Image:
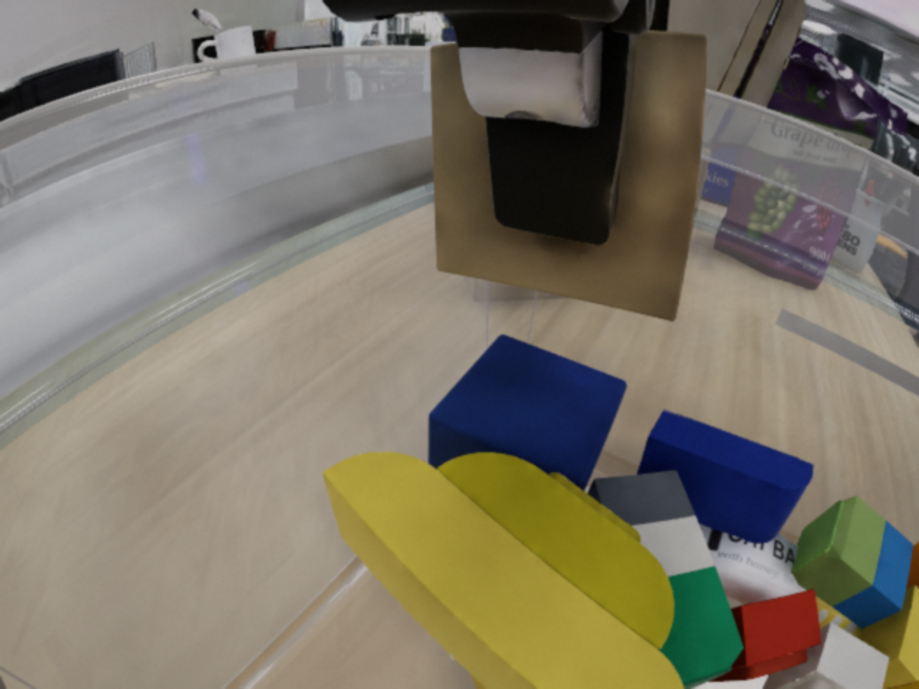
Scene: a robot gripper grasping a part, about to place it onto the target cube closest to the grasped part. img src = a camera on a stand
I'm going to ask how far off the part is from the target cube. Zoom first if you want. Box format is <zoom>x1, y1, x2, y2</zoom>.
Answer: <zoom>240, 0, 790, 550</zoom>
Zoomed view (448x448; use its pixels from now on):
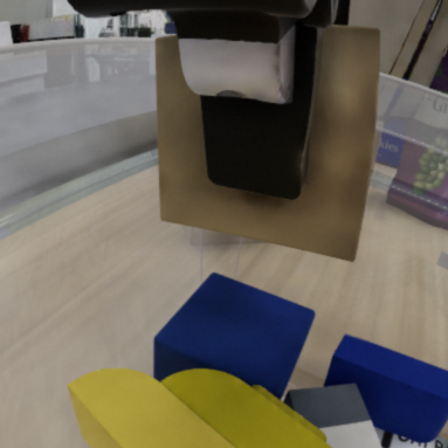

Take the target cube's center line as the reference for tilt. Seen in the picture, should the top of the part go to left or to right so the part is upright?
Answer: right

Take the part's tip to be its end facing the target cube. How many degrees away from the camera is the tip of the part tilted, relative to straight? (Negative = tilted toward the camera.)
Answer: -6°

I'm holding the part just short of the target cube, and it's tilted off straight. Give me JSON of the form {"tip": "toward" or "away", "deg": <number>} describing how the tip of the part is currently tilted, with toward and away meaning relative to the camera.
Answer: {"tip": "toward", "deg": 6}

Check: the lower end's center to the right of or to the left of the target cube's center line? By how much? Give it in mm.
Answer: 2.4 mm right

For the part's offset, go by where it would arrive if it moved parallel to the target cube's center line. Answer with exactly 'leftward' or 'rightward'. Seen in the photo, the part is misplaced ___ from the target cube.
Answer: rightward

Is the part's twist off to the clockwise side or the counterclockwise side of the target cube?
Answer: clockwise
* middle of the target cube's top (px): (242, 322)
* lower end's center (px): (274, 209)
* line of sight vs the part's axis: 71 degrees
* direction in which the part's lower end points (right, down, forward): [0.05, 0.87, 0.50]
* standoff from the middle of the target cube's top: 49.3 mm
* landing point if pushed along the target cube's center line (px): (248, 324)
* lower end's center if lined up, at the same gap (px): (267, 207)
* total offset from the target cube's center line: 2.4 mm
